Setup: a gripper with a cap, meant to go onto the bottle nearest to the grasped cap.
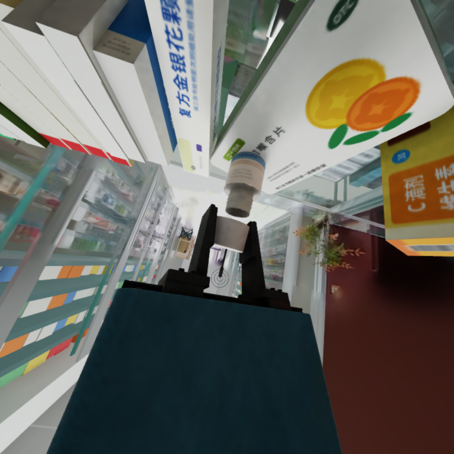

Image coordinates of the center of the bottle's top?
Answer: (237, 212)
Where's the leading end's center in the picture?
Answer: (230, 222)
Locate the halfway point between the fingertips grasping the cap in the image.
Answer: (229, 219)
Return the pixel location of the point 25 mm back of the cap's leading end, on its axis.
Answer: (223, 245)
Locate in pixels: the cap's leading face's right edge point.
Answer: (249, 227)
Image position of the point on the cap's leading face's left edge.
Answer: (211, 217)
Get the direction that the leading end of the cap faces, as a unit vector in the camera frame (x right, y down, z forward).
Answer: [0.28, -0.95, 0.15]
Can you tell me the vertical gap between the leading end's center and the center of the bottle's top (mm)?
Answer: 12.0 mm
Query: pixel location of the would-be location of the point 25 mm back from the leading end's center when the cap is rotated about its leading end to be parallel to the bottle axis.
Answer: (224, 245)
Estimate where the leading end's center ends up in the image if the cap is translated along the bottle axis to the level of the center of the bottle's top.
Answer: (232, 211)
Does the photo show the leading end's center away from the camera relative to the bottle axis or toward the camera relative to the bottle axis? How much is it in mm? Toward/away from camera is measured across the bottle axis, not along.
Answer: Unclear from this view: somewhere between 8.0 mm toward and 5.0 mm away. I'd look again from closer, or from another side.
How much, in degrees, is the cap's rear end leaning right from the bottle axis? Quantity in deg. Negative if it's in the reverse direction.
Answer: -3
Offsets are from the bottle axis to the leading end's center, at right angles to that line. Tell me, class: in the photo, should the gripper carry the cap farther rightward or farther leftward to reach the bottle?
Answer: It should carry it farther rightward.
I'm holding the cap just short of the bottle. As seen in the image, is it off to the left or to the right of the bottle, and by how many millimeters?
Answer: To the left, 4.7 mm
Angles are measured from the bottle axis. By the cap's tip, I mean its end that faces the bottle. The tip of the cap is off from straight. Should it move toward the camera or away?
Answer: away
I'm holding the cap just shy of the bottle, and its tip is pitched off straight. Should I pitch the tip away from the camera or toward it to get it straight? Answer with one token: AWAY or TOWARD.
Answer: AWAY
